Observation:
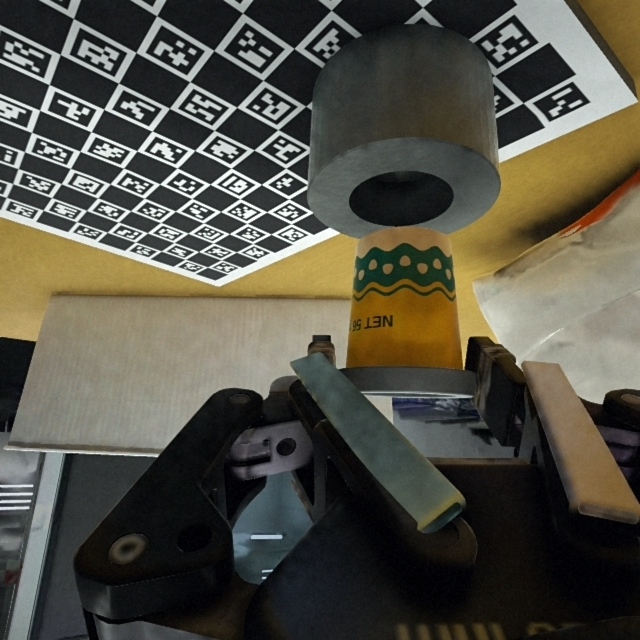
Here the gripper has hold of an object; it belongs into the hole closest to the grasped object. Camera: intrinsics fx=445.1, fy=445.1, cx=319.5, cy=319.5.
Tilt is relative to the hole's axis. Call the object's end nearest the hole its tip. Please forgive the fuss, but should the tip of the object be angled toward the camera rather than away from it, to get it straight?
No

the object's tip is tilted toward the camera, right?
yes

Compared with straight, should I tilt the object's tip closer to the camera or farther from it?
Farther from the camera.

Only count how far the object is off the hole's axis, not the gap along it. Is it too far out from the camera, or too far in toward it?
Too far out from the camera, 6.0 mm.

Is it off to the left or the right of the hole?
right

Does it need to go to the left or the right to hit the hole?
left

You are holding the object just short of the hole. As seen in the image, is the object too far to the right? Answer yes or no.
Yes
